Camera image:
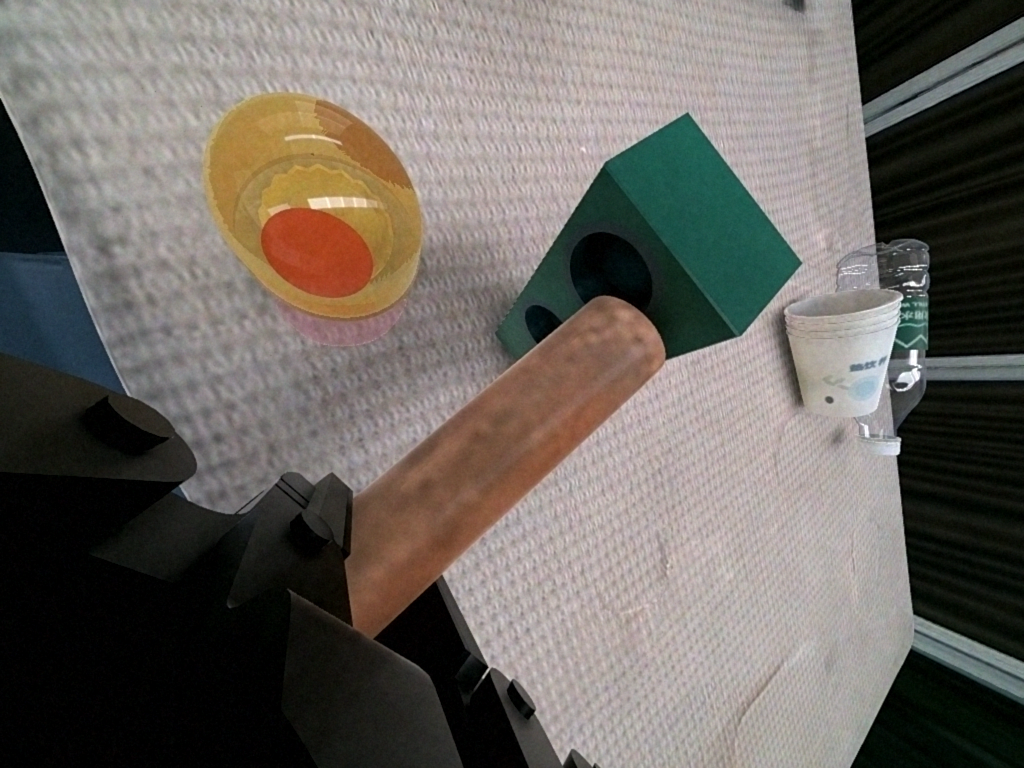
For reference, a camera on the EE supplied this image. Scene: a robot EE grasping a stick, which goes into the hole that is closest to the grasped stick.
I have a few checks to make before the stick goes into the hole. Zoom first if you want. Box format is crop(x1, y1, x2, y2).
crop(440, 170, 890, 620)
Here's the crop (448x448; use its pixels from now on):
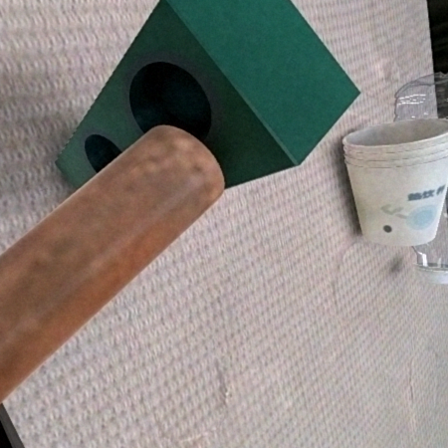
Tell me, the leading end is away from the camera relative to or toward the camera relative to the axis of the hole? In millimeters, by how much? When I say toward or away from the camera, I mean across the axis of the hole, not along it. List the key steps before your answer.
Leading end at (182, 164), hole at (166, 110)
Gap along the axis ≈ 9.5 mm
Pushed straight in, it lands at (202, 146)
Its miss has a component of 3.6 px toward the camera
Scale that way ≈ 2.69 px/mm
Offset = 3.6 / 2.69 = 1.3 mm
So: Toward, 1.3 mm
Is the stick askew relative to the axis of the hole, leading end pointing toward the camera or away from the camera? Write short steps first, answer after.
If it were straight, the stick would be seen about 50° from end-on
It's seen about 59° from end-on
Its rear end leans 59 - 50 = 9° away from the camera, so its leading end points toward the camera
So: Toward
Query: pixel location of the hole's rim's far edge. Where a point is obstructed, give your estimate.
(144, 134)
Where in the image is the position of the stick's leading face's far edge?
(163, 177)
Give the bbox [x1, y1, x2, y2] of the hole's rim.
[129, 62, 210, 151]
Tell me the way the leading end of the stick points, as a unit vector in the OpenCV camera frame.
[0.75, -0.64, 0.16]
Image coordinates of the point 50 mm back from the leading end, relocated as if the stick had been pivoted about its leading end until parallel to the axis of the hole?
(45, 293)
